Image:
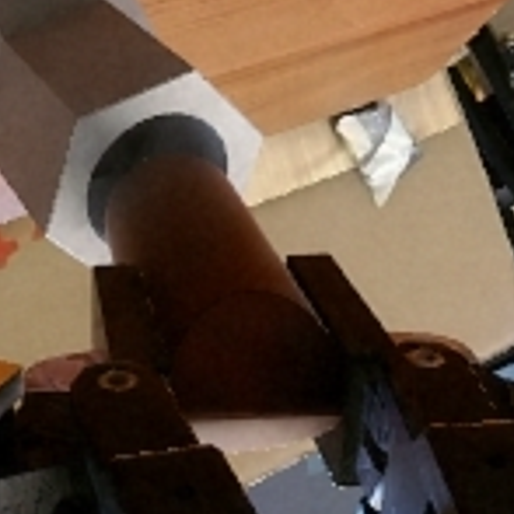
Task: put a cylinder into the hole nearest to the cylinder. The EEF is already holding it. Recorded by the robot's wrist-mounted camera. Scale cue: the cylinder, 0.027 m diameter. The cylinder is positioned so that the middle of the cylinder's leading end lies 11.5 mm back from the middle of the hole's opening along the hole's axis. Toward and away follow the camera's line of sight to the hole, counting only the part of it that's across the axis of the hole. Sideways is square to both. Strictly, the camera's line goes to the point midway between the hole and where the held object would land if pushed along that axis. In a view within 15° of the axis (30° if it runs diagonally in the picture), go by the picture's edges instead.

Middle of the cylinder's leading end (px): [172, 218]
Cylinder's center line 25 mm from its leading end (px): [194, 268]
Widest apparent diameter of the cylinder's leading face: 137 px
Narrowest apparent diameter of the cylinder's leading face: 126 px
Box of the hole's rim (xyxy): [86, 113, 227, 254]
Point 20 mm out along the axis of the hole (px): [205, 233]
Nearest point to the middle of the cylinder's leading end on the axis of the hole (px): [184, 212]
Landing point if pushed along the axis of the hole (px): [147, 191]

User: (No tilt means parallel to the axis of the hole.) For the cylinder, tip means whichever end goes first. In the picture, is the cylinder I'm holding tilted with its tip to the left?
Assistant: No

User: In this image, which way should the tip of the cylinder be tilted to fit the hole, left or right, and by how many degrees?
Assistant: Left, 7 degrees

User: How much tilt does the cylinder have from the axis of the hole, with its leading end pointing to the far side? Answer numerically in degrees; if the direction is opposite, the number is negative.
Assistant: 20
